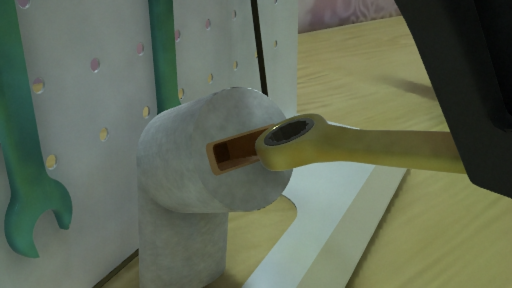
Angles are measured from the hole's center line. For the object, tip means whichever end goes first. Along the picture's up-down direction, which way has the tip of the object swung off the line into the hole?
Upward
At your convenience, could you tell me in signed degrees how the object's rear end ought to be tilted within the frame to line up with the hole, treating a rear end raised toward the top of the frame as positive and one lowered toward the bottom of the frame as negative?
+9°
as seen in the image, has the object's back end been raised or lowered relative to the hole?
it's been lowered.
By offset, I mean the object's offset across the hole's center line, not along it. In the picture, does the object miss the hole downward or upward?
It misses upward in the picture.
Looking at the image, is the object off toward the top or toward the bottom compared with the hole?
It's off toward the top of the image.
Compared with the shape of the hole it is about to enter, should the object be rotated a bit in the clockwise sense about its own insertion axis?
Yes
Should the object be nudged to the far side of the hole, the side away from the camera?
No
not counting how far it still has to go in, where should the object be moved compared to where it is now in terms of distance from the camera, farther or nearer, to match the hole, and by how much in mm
nearer, 6.8 mm
